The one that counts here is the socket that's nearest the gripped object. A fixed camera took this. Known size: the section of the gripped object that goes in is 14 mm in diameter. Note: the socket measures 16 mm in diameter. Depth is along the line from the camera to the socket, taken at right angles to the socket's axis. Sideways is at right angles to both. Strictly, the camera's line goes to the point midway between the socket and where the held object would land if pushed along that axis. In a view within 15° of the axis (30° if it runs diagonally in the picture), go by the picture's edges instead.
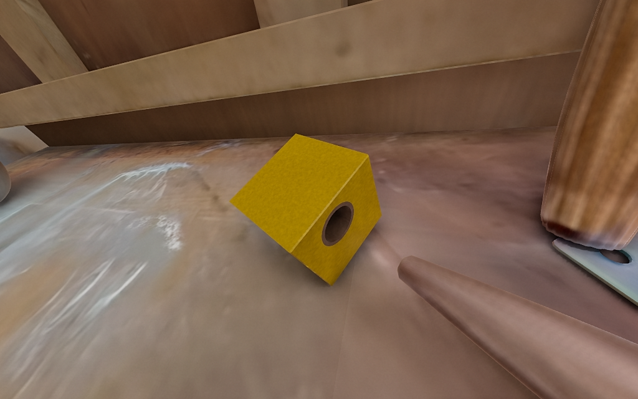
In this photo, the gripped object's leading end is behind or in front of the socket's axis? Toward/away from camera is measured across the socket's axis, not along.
Behind

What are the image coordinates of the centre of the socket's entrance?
(338, 224)

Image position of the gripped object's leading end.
(399, 263)

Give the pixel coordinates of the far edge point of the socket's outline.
(346, 229)

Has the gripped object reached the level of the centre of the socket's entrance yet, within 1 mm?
No

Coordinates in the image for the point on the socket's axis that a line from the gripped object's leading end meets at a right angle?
(400, 260)

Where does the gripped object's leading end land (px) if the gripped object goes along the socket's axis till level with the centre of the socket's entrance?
(339, 227)
